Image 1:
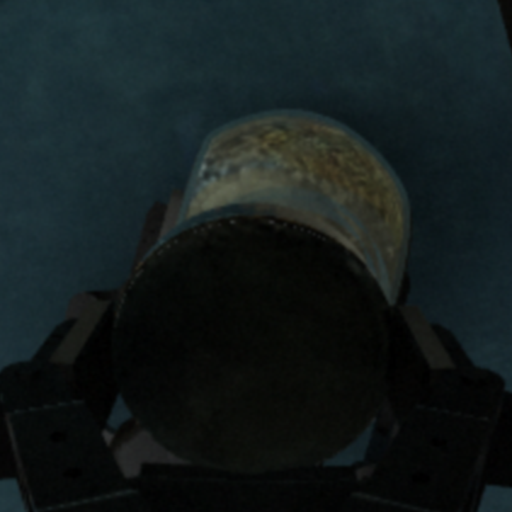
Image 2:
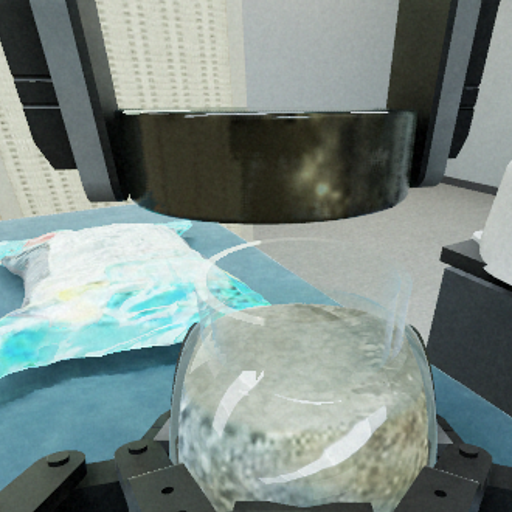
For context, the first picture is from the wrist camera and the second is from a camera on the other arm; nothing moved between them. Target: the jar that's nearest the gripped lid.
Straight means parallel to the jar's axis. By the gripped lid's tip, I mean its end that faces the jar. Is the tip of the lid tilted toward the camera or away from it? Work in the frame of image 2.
toward
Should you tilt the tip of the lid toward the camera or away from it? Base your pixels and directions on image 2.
away
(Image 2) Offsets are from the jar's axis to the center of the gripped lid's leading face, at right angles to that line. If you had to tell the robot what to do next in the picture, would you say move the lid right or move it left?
I'd say move it right.
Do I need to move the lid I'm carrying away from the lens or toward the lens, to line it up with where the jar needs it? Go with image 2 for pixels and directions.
I need to move it away from the lens.
